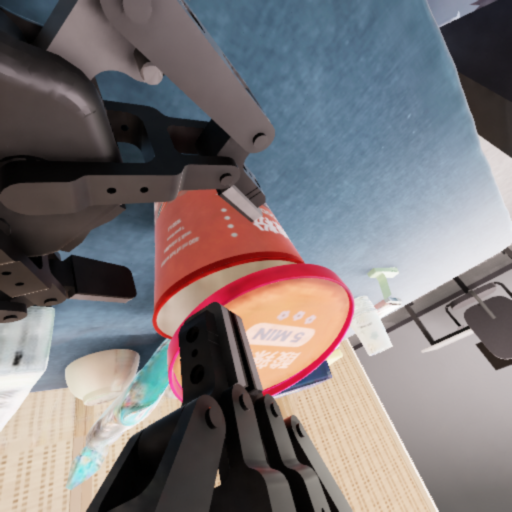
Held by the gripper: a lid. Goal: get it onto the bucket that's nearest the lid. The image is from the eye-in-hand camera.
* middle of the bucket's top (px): (238, 307)
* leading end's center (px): (263, 334)
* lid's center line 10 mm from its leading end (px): (269, 348)
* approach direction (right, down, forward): [-0.31, -0.78, 0.54]
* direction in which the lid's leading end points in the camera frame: [-0.34, -0.61, 0.72]
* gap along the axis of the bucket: 2.36 cm
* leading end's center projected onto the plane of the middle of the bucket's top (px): (252, 303)

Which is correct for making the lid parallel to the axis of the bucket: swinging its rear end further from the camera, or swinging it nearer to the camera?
further

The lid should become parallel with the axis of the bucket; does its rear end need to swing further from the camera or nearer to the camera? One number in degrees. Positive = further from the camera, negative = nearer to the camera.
14

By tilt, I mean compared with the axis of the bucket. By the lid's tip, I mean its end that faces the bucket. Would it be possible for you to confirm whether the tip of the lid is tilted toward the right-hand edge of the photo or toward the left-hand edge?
It is tilted toward the left-hand edge.
